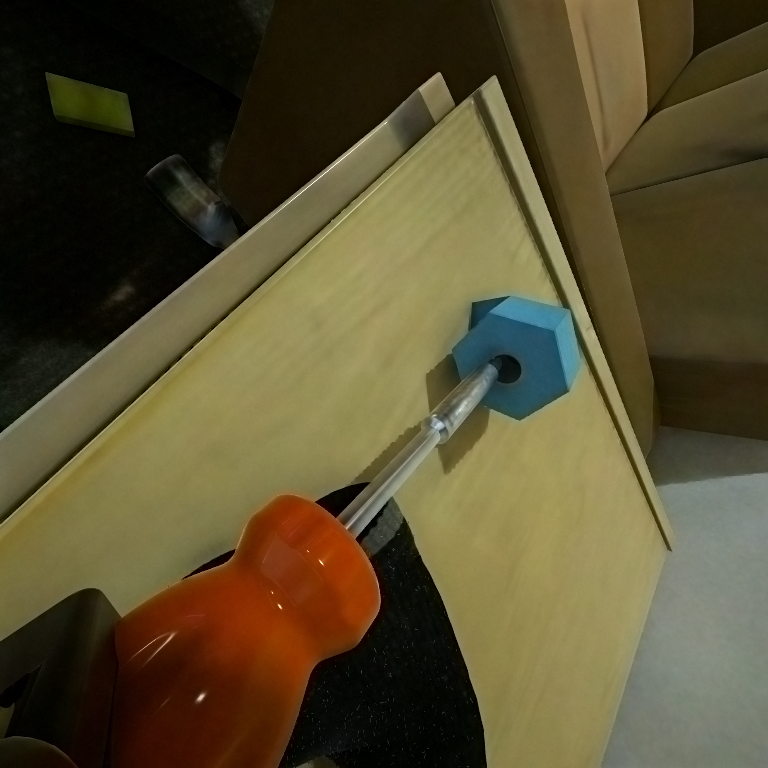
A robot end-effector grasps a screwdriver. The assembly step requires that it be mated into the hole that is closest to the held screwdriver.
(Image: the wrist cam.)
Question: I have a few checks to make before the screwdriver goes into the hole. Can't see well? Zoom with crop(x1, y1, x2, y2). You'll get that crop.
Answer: crop(450, 310, 550, 410)
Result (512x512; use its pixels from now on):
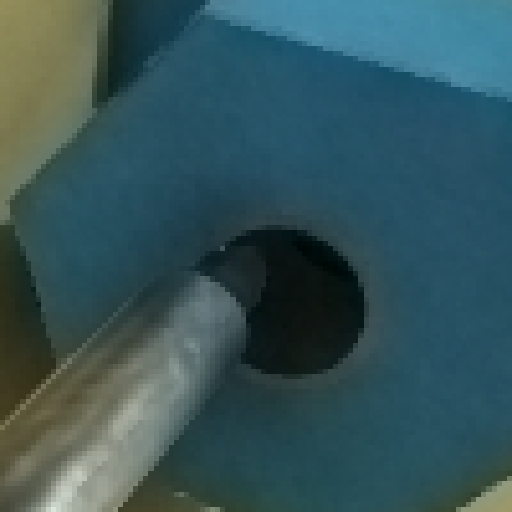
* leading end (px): (253, 254)
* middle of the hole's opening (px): (281, 303)
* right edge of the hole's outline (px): (364, 326)
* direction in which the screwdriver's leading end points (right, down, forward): [0.58, -0.42, 0.70]

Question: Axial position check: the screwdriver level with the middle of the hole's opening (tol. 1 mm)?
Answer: yes
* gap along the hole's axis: 0.4 mm
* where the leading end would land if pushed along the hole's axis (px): (255, 252)

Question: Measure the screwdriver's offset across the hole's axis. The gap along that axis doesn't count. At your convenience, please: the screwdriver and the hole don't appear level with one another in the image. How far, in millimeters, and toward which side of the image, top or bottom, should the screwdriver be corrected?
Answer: Toward the bottom, 3.9 mm

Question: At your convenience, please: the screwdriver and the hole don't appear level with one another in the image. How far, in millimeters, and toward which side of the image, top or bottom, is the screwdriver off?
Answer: Toward the top, 3.9 mm

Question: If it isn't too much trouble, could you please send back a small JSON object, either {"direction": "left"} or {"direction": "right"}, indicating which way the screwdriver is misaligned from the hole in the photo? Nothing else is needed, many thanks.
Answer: {"direction": "left"}

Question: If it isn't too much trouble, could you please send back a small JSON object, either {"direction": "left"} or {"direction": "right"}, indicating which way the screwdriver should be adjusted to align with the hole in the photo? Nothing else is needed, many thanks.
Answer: {"direction": "right"}

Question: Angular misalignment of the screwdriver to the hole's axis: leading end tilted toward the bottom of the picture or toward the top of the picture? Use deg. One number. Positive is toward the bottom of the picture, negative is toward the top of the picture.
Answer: 0
